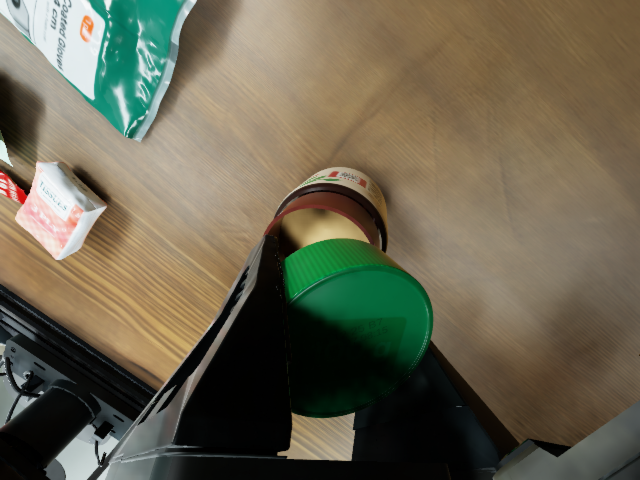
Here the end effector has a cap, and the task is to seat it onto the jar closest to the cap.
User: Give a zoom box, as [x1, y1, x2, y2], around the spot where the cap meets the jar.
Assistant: [160, 150, 460, 450]
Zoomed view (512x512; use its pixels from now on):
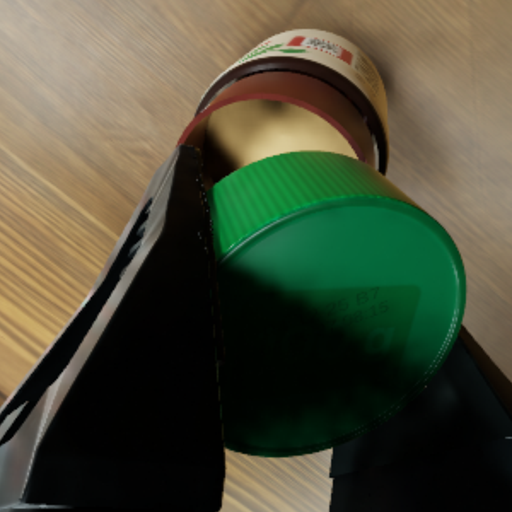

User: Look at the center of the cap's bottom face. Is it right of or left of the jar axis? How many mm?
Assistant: Right, 13.9 mm

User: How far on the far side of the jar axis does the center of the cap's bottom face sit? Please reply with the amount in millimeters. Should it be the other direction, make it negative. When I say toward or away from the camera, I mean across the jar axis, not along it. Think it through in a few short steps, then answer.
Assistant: Leading end at (294, 274), jar at (268, 192)
Gap along the axis ≈ 18.5 mm
Pushed straight on, it lands at (305, 233)
Its miss has a component of 25.3 px away from the camera
Scale that way ≈ 2.89 px/mm
Offset = 25.3 / 2.89 = 8.8 mm
Answer: 8.8

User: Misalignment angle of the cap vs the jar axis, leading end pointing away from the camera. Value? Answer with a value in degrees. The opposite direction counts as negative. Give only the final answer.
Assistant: 12

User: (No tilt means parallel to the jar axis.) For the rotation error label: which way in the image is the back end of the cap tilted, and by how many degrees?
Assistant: Right, 26°

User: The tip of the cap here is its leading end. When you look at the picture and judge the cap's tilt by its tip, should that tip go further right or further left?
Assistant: The tip should go further right.
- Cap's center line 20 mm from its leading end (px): (323, 327)
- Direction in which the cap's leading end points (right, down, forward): [-0.28, -0.35, 0.90]
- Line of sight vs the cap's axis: 40°
